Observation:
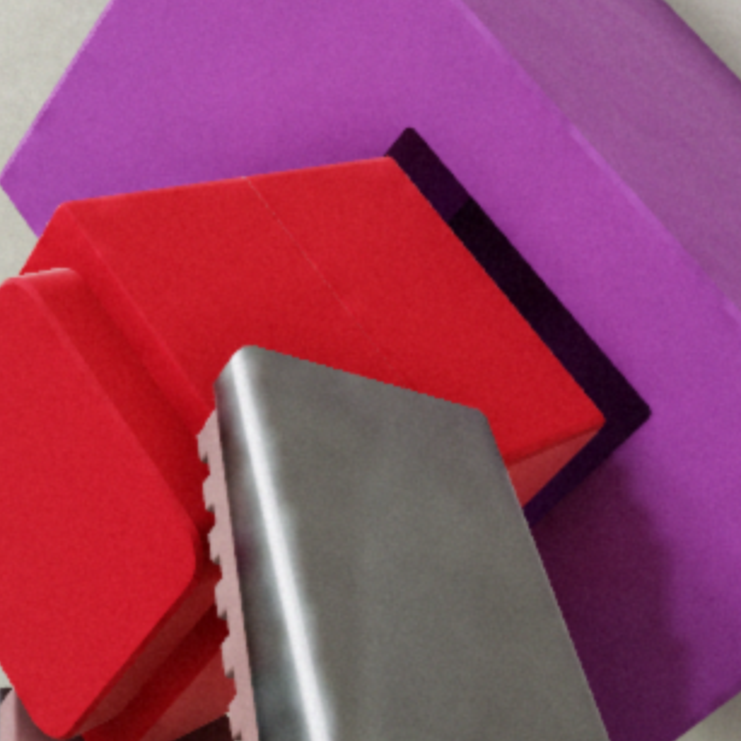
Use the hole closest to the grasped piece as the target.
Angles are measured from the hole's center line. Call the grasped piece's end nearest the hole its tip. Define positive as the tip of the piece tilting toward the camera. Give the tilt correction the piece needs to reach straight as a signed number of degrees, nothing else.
-4
